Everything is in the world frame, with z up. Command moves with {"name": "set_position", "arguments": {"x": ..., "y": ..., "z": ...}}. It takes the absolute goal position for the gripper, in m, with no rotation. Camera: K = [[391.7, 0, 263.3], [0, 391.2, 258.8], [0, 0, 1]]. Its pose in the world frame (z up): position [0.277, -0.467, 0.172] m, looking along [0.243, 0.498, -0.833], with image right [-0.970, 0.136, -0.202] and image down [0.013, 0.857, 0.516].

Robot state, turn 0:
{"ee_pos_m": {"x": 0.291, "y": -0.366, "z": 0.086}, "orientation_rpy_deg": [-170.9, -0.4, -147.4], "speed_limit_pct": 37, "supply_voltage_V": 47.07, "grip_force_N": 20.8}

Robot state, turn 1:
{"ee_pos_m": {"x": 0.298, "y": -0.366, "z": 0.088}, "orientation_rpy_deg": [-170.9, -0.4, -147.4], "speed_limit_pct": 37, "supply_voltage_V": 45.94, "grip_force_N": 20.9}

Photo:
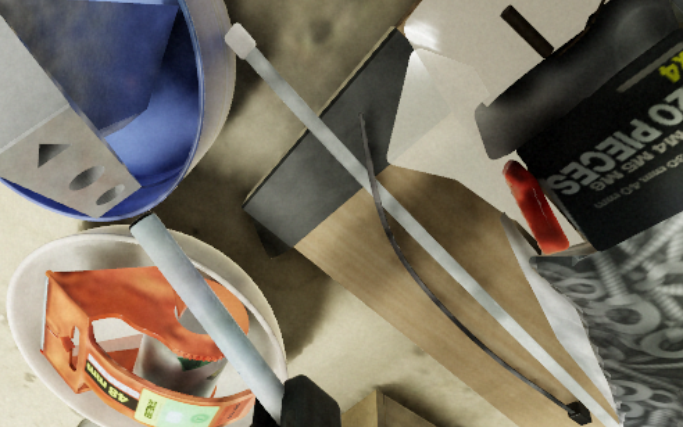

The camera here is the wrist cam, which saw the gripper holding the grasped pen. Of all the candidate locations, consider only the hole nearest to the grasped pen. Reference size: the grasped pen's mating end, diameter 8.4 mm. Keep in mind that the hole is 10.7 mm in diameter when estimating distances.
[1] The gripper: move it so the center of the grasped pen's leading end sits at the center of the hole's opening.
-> {"name": "set_position", "arguments": {"x": 0.310, "y": -0.379, "z": 0.088}}
